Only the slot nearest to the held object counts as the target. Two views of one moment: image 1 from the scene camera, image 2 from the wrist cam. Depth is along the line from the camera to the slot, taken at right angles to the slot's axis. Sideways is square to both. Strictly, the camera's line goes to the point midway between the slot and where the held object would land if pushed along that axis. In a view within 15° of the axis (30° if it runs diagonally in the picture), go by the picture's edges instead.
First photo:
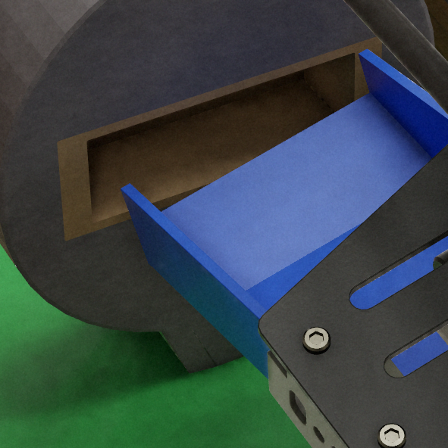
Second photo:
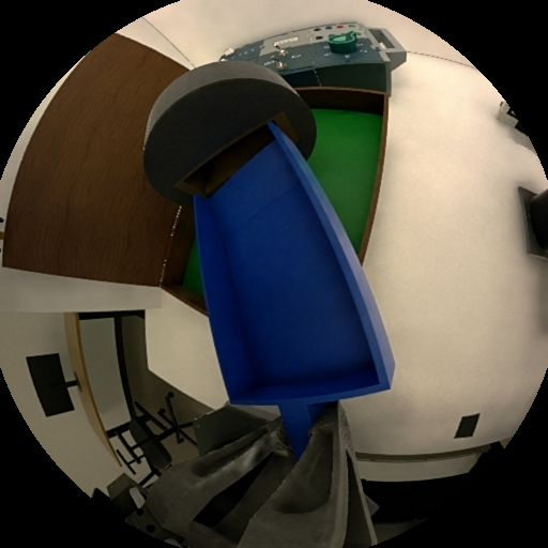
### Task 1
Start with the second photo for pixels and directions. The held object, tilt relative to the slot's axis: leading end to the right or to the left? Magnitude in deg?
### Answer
2° right
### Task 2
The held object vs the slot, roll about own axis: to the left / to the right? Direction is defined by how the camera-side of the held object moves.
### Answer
left
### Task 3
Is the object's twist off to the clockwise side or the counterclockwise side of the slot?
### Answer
counterclockwise
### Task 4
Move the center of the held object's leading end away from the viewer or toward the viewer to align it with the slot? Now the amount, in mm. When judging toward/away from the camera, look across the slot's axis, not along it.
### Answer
3.3 mm away
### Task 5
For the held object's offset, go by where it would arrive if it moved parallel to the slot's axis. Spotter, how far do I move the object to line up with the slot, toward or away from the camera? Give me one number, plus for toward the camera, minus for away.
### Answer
-3.3 mm
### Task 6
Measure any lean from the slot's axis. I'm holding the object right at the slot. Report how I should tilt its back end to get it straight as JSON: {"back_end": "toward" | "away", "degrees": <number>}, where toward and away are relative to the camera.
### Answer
{"back_end": "away", "degrees": 9}
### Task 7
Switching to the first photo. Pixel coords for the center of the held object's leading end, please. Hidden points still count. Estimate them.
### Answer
[257, 155]
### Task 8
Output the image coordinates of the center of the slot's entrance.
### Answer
[224, 137]
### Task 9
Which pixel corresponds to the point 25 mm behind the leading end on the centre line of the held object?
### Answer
[304, 194]
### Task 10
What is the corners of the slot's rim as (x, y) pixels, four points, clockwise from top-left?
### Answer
[86, 140], [355, 52], [353, 134], [92, 223]
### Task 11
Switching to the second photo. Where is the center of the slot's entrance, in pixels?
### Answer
[234, 159]
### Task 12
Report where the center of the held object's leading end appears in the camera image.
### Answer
[240, 168]
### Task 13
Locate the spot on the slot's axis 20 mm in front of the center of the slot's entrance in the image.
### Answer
[240, 178]
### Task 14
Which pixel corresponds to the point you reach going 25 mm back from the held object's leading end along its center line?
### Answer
[246, 192]
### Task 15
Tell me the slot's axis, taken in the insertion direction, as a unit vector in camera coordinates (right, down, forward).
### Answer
[-0.31, -0.93, 0.17]
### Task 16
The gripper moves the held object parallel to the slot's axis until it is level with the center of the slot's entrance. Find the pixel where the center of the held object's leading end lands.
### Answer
[235, 156]
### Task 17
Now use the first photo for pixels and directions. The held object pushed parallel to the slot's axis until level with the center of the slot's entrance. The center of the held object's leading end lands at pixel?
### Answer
[234, 127]
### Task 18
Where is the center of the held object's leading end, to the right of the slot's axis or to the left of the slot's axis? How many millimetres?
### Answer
3.8 mm right
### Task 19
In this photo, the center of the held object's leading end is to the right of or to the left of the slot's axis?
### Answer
right
